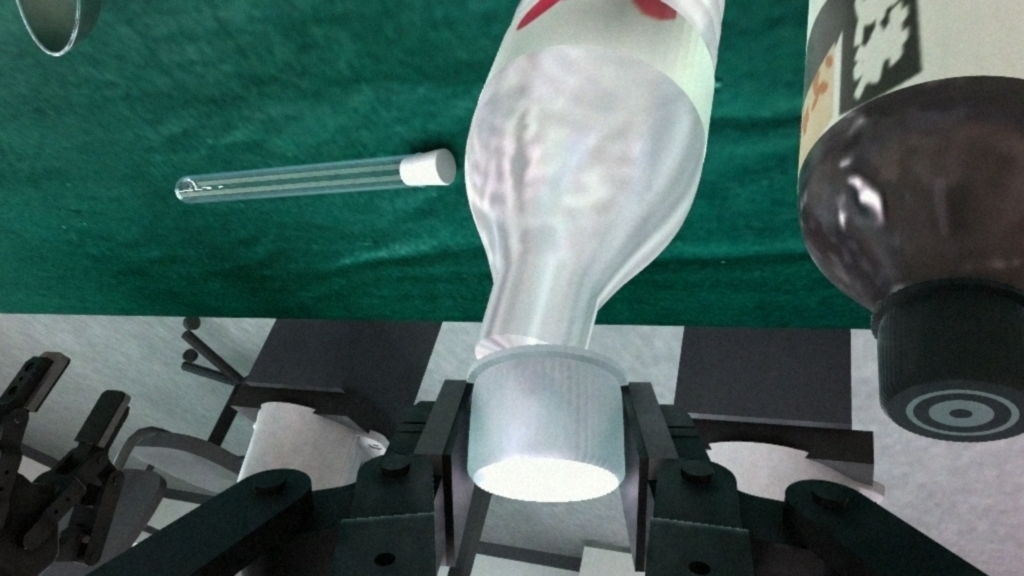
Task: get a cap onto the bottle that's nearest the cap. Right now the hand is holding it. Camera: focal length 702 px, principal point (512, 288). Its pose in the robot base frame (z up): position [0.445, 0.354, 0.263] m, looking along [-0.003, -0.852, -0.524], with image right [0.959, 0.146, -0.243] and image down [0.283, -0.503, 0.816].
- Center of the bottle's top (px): (527, 364)
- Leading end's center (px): (547, 380)
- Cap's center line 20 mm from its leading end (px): (545, 472)
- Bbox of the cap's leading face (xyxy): [467, 344, 627, 411]
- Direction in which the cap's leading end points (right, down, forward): [0.04, -0.85, 0.53]
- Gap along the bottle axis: 8 mm
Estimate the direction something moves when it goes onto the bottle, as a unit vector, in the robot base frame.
[0.00, 0.00, -1.00]
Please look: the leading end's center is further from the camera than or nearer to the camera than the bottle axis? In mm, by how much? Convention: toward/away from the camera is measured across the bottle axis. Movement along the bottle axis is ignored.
Nearer, 12 mm
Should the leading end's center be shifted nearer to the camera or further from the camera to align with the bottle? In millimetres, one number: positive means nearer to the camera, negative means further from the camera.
-12
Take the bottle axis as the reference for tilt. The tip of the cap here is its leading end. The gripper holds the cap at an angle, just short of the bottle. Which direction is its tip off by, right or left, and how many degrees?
Left, 12 degrees
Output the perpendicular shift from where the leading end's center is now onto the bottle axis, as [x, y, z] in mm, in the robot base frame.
[-4.4, -12.3, 0.0]
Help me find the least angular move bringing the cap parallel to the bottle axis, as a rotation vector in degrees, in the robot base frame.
[1, -12, 0]
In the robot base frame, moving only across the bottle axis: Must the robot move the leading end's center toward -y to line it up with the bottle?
Yes
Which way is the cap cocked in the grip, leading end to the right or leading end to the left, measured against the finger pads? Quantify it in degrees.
0 degrees
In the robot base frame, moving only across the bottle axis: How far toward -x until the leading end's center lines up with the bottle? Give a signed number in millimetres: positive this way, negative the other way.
4
